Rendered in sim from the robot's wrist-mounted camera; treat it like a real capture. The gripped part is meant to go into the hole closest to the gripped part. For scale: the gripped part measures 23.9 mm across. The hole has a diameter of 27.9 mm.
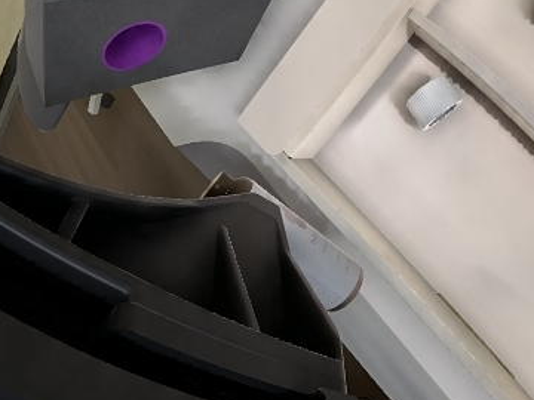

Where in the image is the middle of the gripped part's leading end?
(210, 187)

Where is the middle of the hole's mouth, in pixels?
(134, 47)

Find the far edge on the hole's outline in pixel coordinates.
(142, 62)

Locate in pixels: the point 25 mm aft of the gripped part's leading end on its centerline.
(261, 227)

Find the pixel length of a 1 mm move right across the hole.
2.3

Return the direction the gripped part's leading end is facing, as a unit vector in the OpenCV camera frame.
[-0.77, -0.63, -0.10]

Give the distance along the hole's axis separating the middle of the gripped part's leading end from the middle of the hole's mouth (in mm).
71.5

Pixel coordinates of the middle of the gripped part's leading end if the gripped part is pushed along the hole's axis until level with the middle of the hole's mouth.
(134, 46)

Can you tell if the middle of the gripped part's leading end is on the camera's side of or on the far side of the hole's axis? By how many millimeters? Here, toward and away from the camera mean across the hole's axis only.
0.0 mm

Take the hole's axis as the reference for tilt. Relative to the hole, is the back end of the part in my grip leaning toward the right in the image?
Yes

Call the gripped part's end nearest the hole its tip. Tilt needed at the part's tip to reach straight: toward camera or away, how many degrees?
Away, 22°

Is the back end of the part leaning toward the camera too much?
No
